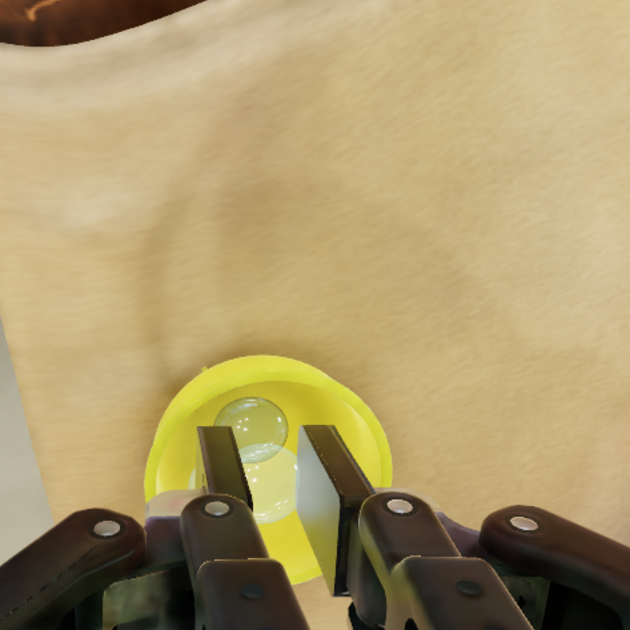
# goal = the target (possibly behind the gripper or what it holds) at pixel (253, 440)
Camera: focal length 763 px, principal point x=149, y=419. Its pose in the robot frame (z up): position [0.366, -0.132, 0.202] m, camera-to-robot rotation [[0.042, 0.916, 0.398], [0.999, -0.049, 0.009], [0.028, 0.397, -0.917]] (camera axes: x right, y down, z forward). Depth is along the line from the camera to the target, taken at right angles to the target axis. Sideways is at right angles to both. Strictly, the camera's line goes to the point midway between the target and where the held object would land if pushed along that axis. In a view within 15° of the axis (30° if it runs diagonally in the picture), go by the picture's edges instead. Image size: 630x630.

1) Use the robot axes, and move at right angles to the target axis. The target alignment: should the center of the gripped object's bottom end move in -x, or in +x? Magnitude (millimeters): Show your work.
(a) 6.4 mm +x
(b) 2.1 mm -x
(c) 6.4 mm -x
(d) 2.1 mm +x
Move right ≈ 1.8 mm, along [-0.31, 0.95, 0.00]
Move away from the camera ≈ 2.8 mm, along [0.95, 0.31, 0.00]
x: 1.8 × -0.31 + 2.8 × 0.95 = 2.1 mm
Answer: d

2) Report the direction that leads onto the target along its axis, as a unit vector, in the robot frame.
[0.00, 0.00, -1.00]

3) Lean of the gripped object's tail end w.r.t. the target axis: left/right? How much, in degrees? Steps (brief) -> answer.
Leading end at x=259, y=478
10 mm back along its center line: x=267, y=500
If it were straight, that would be at x=267, y=500
The difference has a component of 0.2 px right
At about 4.54 px/mm, that's 0.2 / 4.54 = 0.0 mm
Its tail end leans asin(0.0 / 10) = 0° that way
Answer: 0°

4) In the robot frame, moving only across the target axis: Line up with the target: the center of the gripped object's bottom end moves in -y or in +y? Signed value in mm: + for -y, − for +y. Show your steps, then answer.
Move right ≈ 1.8 mm, along [-0.31, 0.95, 0.00]
Move away from the camera ≈ 2.8 mm, along [0.95, 0.31, 0.00]
y: 1.8 × 0.95 + 2.8 × 0.31 = 2.6 mm
Answer: -2.6

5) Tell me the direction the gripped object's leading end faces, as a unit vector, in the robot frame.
[0.00, 0.00, -1.00]

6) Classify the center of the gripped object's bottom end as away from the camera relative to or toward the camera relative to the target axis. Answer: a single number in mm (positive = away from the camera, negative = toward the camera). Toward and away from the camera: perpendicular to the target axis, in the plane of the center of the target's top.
-2.8

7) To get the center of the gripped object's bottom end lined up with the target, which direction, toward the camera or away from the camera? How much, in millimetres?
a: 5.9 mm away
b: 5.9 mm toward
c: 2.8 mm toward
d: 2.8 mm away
d
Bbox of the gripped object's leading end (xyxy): [217, 440, 302, 515]
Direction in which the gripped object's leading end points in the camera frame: [-0.03, -0.40, 0.92]
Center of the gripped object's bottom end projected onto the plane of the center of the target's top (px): x=244, y=433
